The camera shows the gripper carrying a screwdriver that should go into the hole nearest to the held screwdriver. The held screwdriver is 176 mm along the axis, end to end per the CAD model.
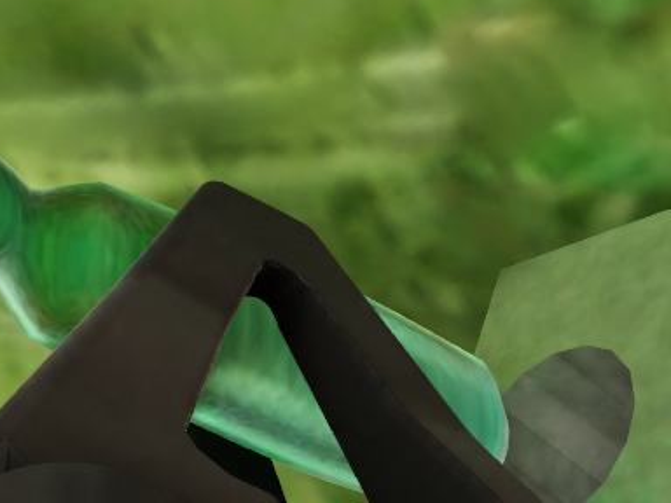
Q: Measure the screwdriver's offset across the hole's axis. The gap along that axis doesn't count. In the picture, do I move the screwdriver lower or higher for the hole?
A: Move it higher in the picture.

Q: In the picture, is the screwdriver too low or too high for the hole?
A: It's too low in the picture.

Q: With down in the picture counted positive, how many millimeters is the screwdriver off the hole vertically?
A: 6 mm

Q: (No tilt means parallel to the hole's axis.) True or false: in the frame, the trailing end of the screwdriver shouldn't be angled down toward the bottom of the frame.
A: True

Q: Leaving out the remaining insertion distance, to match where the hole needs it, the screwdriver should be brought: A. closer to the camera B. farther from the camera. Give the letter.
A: A

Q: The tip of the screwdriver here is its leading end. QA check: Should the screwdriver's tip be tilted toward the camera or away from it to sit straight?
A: The tip should be tilted 2° toward the camera.

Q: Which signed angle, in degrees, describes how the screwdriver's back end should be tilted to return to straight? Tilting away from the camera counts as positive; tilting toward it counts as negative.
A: +2°

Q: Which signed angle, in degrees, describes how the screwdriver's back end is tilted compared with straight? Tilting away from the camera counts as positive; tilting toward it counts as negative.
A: -2°
